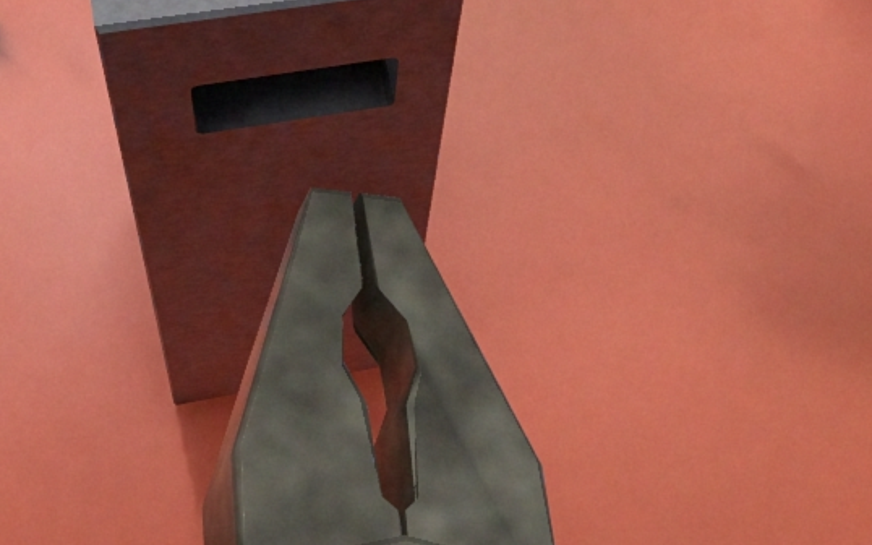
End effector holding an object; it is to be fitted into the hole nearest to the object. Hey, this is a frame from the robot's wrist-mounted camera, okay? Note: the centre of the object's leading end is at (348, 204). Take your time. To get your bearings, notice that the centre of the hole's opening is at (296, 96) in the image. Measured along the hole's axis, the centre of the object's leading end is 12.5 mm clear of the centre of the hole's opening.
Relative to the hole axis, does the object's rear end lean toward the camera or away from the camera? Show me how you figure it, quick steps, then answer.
If it were straight, the object would be seen about 66° from end-on
It's seen about 55° from end-on
Its rear end leans 66 - 55 = 11° toward the camera, so its leading end points away from the camera
So: Toward
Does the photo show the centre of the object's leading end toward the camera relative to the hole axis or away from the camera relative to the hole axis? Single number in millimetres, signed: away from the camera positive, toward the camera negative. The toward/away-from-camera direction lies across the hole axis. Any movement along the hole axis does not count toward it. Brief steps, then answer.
Leading end at (348, 204), hole at (296, 96)
Gap along the axis ≈ 12.5 mm
Pushed straight in, it lands at (323, 82)
Its miss has a component of 8.5 px toward the camera
Scale that way ≈ 5.19 px/mm
Offset = 8.5 / 5.19 = 1.6 mm
So: -1.6
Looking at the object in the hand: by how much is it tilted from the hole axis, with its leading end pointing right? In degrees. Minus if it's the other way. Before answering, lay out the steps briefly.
Leading end at (348, 204)
20 mm back along its center line: (366, 407)
If it were straight, that would be at (391, 422)
The difference has a component of 21.6 px left
At about 12.45 px/mm, that's 21.6 / 12.45 = 1.7 mm
Its rear end leans asin(1.7 / 20) = 5° that way, so its leading end points right
So: 5
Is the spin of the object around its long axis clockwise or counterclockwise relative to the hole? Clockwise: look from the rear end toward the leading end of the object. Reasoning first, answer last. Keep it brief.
Across its leading end, its midline runs from (298, 199) to (396, 210)
Matched to the hole, that would run from (296, 208) to (399, 201)
So it's rolled about 18° clockwise
So: Clockwise
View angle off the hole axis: 62°
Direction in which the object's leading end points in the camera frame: [-0.16, -0.76, 0.63]
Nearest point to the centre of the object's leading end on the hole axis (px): (319, 218)
